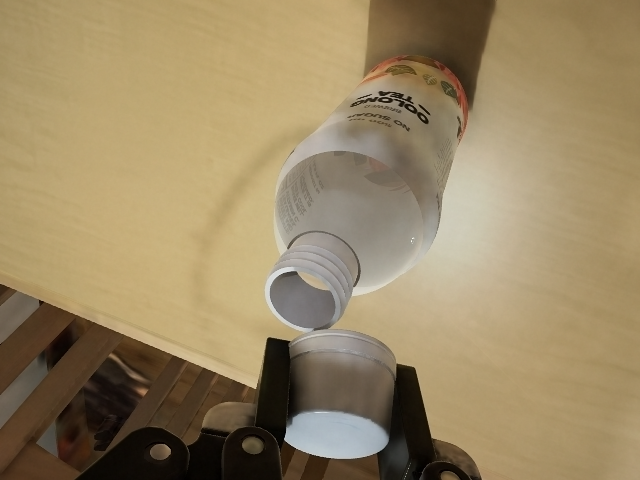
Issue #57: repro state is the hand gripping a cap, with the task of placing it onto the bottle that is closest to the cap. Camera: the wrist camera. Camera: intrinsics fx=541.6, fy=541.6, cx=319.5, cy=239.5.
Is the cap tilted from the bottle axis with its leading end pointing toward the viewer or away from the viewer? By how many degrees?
11° toward

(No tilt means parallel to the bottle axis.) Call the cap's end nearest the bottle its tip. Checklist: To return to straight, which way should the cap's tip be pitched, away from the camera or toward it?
The tip should be pitched 11° away from the camera.

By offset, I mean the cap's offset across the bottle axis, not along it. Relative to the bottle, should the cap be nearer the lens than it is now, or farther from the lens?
Nearer

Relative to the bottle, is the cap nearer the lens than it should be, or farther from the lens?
Farther

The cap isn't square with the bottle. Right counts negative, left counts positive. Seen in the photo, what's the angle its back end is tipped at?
-16°

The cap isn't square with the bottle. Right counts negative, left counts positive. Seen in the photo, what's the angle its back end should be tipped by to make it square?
16°
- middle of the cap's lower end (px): (339, 360)
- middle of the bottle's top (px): (301, 300)
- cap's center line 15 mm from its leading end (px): (335, 408)
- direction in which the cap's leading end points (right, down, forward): [0.10, -0.72, 0.68]
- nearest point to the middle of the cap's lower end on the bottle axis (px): (287, 326)
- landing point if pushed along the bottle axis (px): (351, 332)
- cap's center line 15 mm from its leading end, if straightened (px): (324, 397)
